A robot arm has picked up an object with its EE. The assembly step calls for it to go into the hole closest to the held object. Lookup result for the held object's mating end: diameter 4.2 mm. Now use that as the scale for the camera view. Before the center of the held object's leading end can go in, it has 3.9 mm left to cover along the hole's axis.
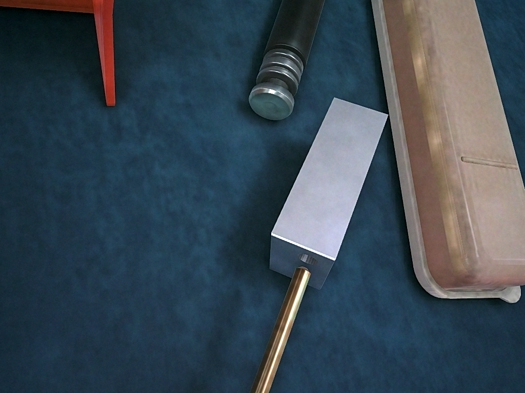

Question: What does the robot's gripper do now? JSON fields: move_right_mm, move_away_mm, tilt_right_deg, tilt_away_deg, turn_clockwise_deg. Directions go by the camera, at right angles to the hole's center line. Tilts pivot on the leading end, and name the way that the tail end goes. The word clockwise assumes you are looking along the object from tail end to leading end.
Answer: {"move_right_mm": 0.0, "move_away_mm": 3.5, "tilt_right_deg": -2, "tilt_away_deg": -4, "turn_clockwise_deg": 0}
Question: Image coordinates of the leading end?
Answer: (304, 268)
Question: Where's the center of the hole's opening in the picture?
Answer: (307, 259)
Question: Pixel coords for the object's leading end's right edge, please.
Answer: (311, 270)
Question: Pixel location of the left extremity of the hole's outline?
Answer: (297, 255)
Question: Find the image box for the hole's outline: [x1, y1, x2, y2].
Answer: [297, 253, 318, 264]
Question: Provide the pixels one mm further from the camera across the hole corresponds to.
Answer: 1.2
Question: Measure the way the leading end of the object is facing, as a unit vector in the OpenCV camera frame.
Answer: [0.37, -0.84, 0.39]
